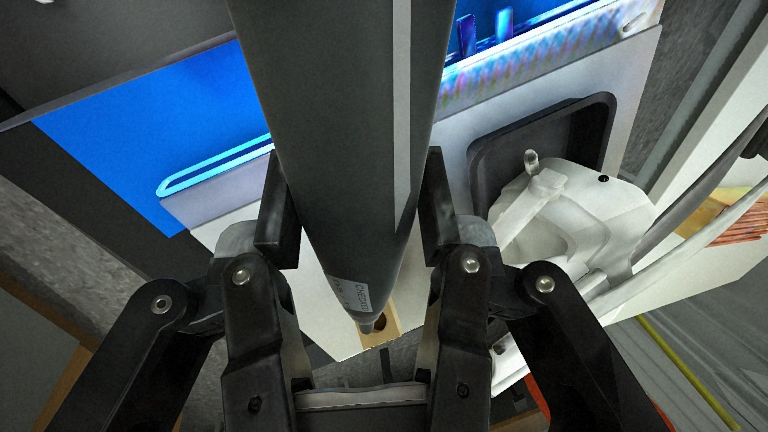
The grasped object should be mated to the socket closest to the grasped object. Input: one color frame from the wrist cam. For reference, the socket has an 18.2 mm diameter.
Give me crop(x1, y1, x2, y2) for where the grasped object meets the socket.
crop(290, 270, 400, 380)
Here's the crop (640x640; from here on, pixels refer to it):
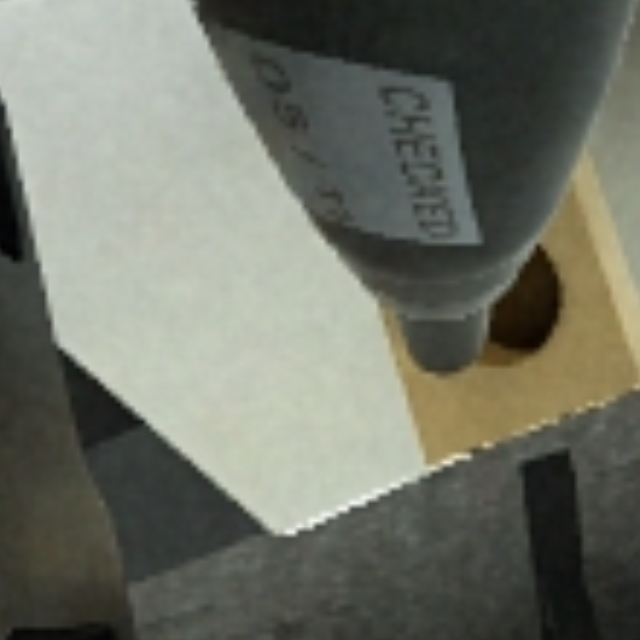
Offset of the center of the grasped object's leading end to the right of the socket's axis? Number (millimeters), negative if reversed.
-2.4
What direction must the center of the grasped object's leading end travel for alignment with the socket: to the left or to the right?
Right
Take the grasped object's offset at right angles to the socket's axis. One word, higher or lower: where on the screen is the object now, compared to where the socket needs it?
lower
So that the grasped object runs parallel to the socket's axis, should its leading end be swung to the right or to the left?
Right
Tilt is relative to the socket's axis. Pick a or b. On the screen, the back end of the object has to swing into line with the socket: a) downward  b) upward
a
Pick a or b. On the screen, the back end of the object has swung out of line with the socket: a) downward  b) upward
b
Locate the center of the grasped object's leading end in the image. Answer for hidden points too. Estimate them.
(444, 334)
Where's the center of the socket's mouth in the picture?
(497, 297)
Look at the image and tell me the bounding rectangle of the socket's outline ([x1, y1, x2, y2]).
[434, 229, 561, 366]
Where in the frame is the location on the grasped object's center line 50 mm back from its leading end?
(433, 145)
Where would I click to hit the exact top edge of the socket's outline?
(498, 228)
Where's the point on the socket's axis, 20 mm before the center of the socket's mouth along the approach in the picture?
(475, 303)
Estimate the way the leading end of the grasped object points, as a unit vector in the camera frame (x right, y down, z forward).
[-0.02, 0.67, 0.74]
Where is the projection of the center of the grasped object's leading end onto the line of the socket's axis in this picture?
(463, 307)
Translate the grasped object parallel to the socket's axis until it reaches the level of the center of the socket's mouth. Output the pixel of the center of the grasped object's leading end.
(480, 321)
